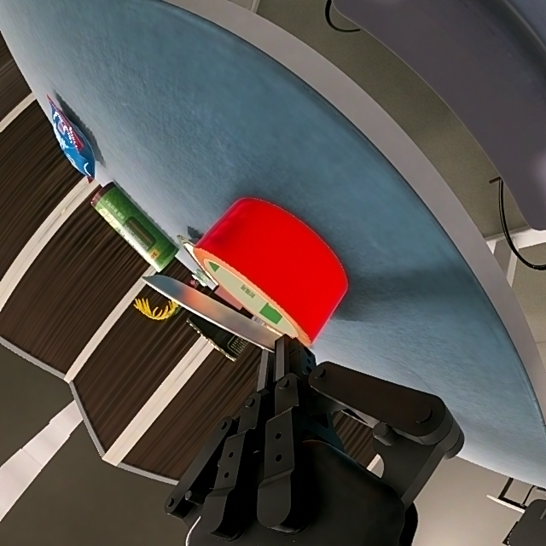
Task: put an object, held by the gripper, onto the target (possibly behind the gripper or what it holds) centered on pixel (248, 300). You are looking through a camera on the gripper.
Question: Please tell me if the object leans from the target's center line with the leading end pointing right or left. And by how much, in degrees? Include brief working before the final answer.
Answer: Leading end at [231, 311]
10 mm back along its center line: [225, 322]
If it were straight, that would be at [223, 321]
The difference has a component of 2.6 px right
At about 1.31 px/mm, that's 2.6 / 1.31 = 2.0 mm
Its rear end leans asin(2.0 / 10) = 12° that way, so its leading end points left
Final answer: 12° left
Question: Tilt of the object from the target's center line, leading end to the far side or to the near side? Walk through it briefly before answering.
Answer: If it were straight, the object would be seen about 86° from end-on
It's seen about 89° from end-on
Its rear end leans 89 - 86 = 3° to the far side, so its leading end points to the near side
Final answer: near side
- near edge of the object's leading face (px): [233, 309]
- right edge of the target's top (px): [306, 346]
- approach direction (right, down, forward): [0.61, -0.74, 0.28]
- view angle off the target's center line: 81°
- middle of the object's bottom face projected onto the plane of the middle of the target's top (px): [240, 300]
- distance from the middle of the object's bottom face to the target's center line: 28.4 mm
